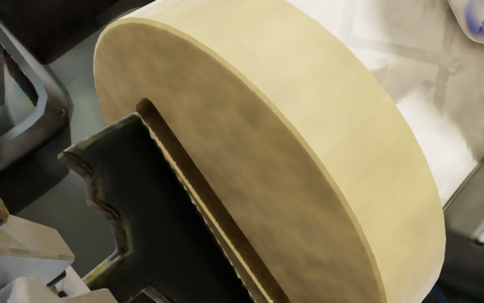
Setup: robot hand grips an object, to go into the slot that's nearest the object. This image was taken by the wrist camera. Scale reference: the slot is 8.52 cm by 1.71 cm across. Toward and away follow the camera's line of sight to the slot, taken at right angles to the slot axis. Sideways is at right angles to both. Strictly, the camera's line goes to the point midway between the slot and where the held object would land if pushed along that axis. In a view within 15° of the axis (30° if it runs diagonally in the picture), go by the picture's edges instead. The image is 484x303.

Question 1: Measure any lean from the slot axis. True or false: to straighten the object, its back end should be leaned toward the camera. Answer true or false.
false
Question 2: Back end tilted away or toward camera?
toward
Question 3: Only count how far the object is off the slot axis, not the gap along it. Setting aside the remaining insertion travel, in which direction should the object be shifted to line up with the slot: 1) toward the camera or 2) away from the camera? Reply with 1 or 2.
1
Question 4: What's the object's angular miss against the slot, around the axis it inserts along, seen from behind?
6 degrees clockwise
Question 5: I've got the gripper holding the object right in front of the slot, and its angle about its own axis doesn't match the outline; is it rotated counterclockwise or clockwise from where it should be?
It's rotated 6° clockwise from where it should be.
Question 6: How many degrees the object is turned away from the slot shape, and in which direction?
6° clockwise
